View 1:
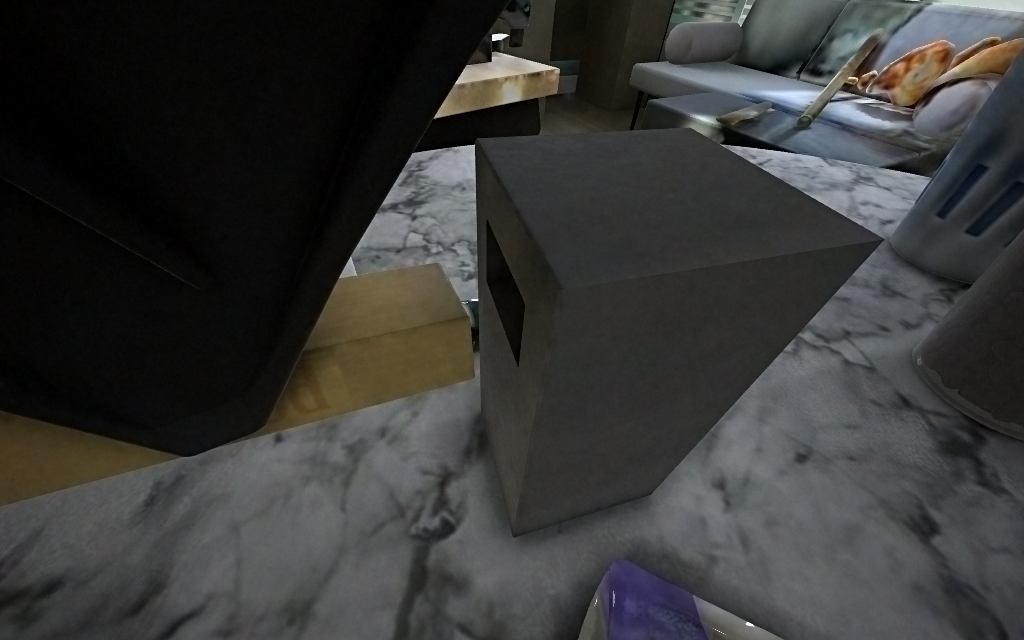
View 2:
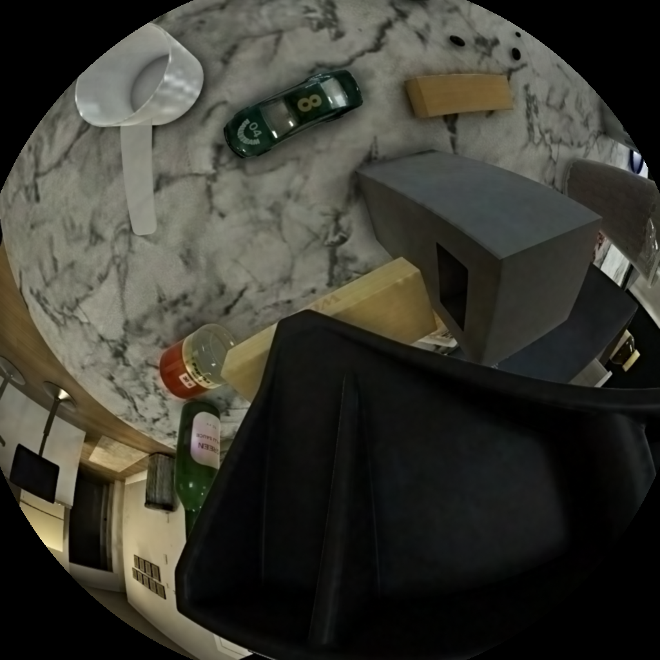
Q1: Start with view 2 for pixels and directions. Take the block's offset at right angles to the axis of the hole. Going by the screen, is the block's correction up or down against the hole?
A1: The correction is down on the screen.
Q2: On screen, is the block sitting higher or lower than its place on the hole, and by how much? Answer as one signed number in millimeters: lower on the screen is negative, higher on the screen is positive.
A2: +3 mm
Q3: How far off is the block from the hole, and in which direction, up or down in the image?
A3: 3 mm up
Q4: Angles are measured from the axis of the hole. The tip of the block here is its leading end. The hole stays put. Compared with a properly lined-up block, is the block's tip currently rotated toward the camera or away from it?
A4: The tip is rotated 3° toward the camera.
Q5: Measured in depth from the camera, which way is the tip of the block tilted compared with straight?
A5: Toward the camera
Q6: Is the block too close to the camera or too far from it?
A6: Too far
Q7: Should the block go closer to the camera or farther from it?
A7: Closer
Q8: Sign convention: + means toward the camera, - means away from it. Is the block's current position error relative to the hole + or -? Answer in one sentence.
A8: The error is -.
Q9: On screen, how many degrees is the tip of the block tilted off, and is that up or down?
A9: 5°, up
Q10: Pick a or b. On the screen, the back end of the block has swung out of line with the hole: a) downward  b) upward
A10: a
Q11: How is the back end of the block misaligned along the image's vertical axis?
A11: Tilted down
